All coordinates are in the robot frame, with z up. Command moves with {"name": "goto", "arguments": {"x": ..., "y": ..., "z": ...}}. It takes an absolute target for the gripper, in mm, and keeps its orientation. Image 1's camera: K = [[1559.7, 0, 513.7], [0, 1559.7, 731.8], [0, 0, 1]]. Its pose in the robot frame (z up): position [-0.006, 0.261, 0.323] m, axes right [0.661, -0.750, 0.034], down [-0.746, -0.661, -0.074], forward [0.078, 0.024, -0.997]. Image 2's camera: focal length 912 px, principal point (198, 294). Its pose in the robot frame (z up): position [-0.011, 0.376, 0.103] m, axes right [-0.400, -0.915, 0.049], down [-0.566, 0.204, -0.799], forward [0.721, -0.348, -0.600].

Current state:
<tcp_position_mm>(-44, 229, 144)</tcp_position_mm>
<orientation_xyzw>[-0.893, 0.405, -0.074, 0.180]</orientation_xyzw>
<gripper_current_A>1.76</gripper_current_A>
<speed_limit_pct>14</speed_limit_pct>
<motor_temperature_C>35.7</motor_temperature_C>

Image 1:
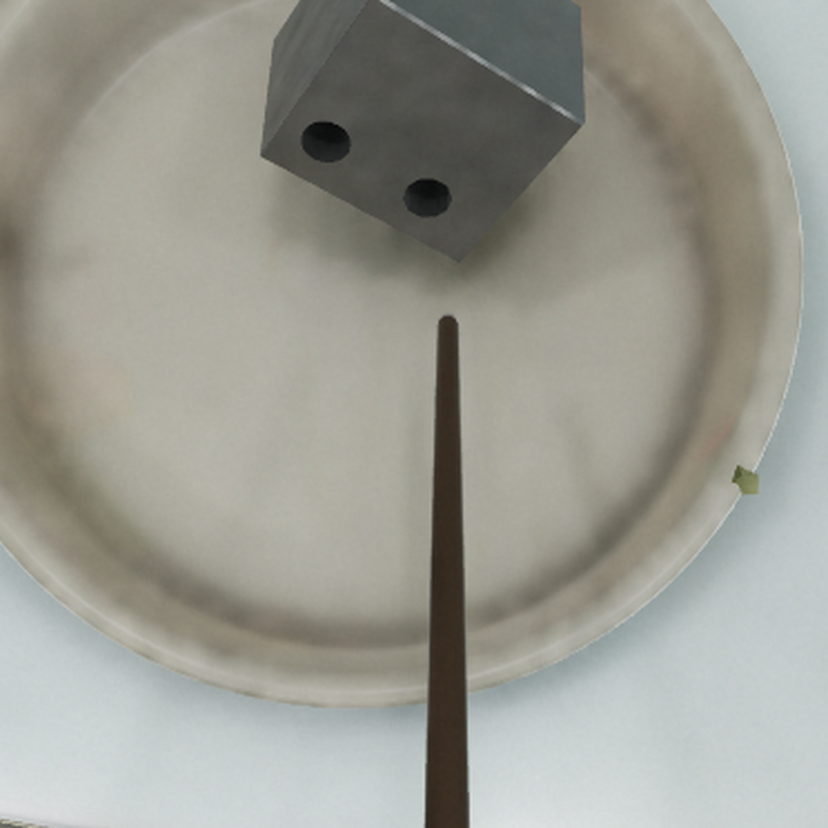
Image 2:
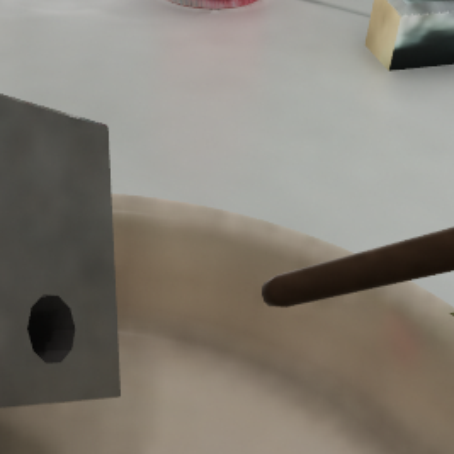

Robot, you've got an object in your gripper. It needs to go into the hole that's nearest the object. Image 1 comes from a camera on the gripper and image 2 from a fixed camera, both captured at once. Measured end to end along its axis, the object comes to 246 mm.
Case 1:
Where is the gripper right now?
(-44, 229, 144)

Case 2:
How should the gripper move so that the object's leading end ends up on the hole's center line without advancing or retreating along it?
{"name": "goto", "arguments": {"x": -47, "y": 233, "z": 144}}
